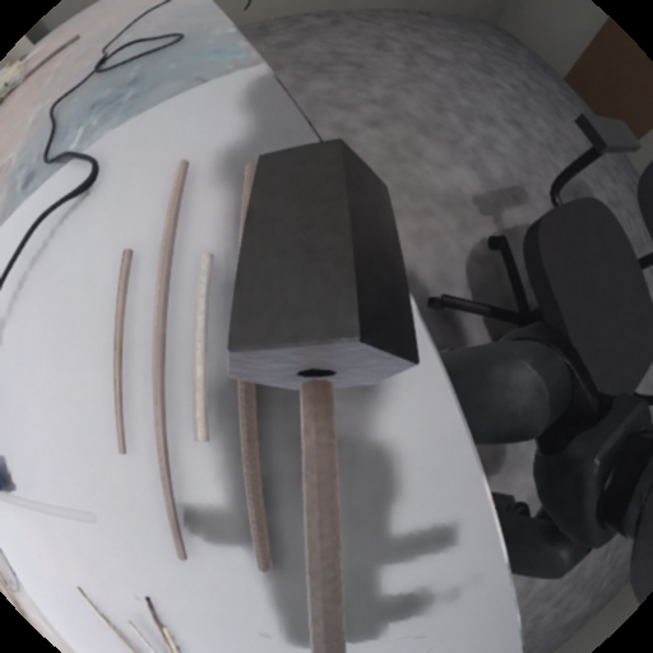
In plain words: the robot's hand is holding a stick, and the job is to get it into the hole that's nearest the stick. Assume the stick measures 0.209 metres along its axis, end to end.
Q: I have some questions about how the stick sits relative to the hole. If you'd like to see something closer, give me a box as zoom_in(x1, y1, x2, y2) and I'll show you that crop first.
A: zoom_in(260, 340, 400, 480)
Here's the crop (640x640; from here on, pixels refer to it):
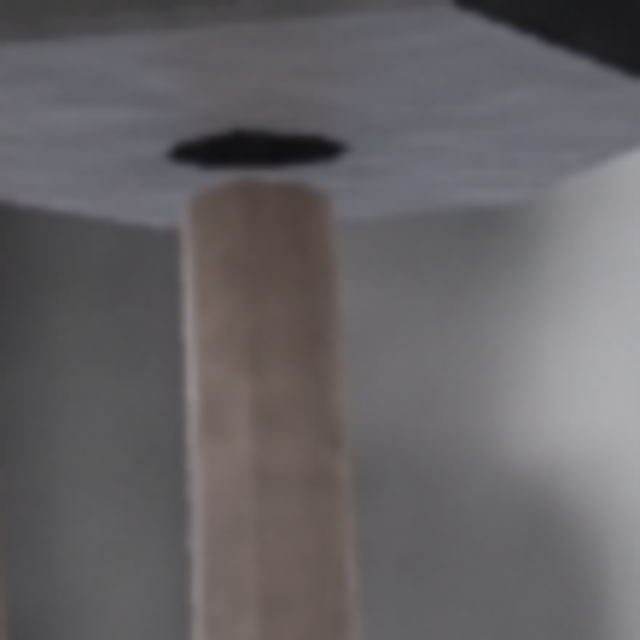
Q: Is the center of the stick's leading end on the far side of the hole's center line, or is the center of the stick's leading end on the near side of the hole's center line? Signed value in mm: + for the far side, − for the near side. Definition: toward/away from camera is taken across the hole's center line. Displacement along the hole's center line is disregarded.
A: 0.6
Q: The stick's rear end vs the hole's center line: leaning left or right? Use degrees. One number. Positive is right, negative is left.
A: 1
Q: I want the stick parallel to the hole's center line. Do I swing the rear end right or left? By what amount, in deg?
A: 1° left
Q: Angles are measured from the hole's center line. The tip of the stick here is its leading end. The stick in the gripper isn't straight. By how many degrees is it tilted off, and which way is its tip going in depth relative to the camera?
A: 7°, tip away from the camera
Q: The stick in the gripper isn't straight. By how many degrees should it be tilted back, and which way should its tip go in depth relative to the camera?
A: 7°, tip toward the camera
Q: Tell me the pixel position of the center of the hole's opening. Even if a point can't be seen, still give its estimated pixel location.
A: [258, 152]
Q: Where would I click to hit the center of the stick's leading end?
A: [254, 201]
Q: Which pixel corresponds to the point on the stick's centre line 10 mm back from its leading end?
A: [262, 412]
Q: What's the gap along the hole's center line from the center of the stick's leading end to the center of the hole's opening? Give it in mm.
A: 2.2 mm
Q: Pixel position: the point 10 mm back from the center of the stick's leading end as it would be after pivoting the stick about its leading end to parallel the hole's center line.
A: [259, 415]
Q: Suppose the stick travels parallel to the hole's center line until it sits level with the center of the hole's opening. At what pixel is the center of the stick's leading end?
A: [254, 154]
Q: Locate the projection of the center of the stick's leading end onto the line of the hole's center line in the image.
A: [259, 198]
